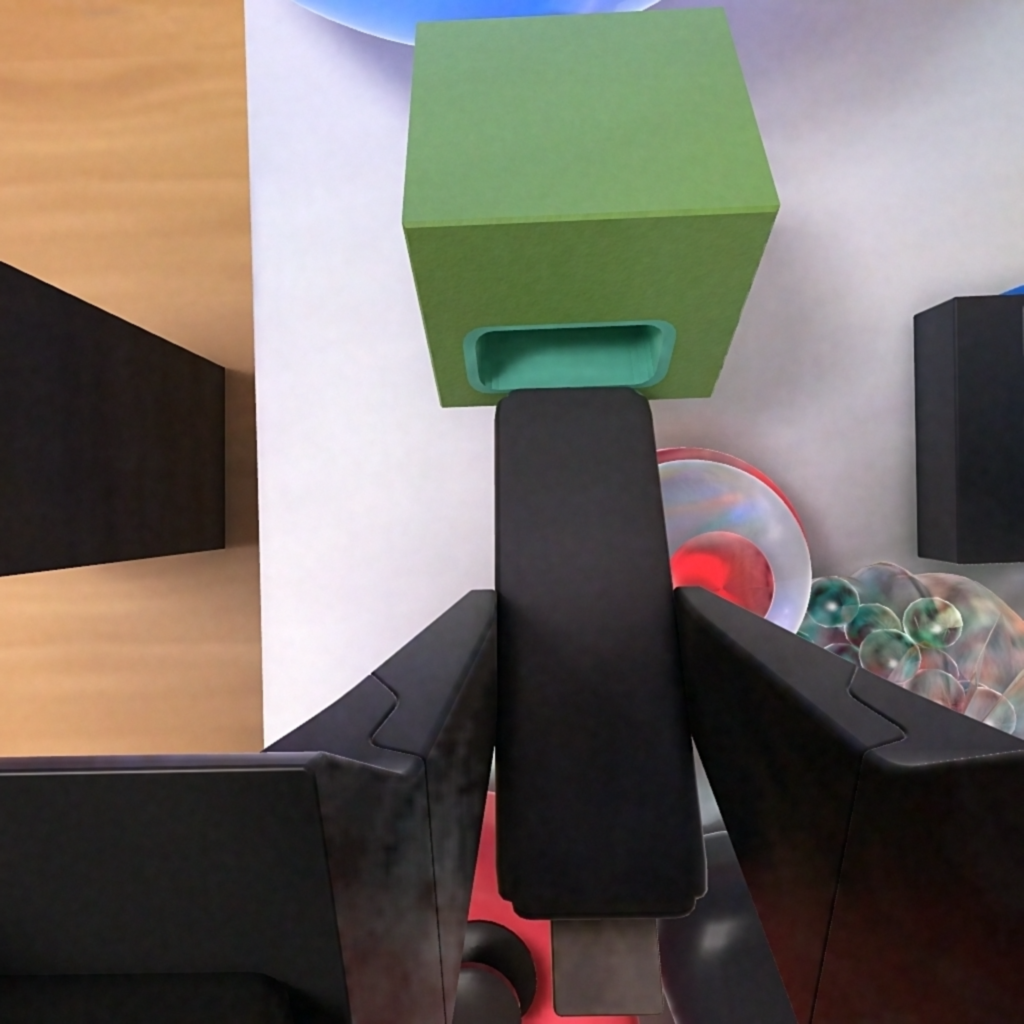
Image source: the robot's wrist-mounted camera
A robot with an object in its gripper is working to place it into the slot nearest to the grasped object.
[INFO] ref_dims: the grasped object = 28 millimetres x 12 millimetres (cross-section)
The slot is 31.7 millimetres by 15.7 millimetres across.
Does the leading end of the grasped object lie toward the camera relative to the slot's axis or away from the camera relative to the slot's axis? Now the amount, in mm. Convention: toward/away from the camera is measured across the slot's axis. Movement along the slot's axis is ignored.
away, 9.7 mm
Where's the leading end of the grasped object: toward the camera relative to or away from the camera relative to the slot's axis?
away
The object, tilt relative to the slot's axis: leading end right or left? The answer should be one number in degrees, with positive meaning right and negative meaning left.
1
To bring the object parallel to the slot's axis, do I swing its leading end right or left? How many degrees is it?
left, 1°
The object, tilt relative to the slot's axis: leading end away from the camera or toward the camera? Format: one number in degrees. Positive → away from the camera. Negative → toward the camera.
-1
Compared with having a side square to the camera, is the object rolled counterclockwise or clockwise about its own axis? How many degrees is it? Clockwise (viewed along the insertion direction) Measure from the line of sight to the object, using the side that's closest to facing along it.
clockwise, 5°
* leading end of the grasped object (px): [570, 400]
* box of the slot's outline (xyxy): [473, 323, 667, 390]
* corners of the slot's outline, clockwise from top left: [473, 331], [667, 323], [653, 383], [480, 390]
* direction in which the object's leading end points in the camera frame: [-0.01, -0.90, 0.44]
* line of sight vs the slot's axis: 50°
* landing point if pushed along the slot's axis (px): [569, 393]
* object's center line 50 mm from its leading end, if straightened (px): [590, 667]
